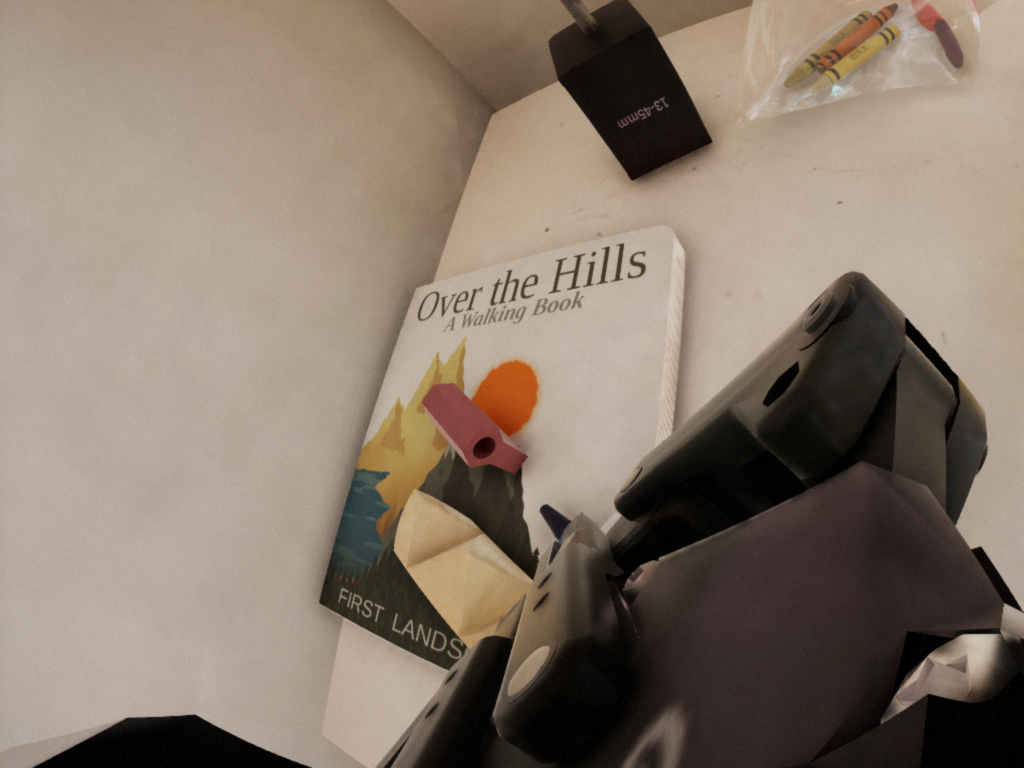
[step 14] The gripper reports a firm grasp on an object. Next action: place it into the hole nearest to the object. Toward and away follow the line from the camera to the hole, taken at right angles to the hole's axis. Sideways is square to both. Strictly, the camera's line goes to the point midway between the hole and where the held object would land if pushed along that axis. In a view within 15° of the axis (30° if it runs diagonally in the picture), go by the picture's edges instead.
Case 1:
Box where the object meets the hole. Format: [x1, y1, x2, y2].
[450, 430, 570, 550]
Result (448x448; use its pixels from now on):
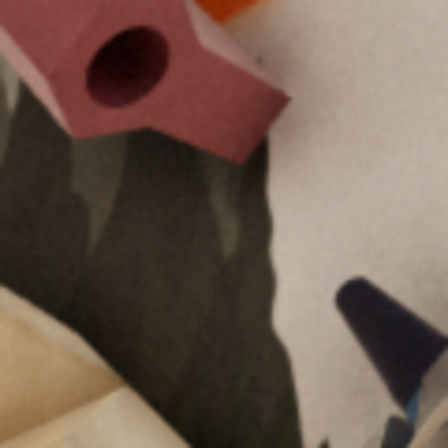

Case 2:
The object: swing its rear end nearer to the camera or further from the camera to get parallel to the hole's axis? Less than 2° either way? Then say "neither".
nearer

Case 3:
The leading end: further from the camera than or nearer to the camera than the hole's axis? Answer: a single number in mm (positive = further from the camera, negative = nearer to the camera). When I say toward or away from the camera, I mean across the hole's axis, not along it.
+7.9

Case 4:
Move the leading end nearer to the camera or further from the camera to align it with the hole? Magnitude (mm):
nearer, 7.9 mm
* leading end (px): x=347, y=289
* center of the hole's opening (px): x=128, y=67
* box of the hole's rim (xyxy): [85, 26, 169, 108]
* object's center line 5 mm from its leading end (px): x=384, y=328
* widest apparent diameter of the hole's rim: 96 px
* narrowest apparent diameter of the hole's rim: 67 px
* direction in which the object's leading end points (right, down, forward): [-0.56, -0.49, 0.67]
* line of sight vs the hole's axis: 46°
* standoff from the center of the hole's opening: 28.6 mm
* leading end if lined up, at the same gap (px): x=303, y=255
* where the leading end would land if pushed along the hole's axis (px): x=173, y=105
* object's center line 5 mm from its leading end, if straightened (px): x=382, y=325
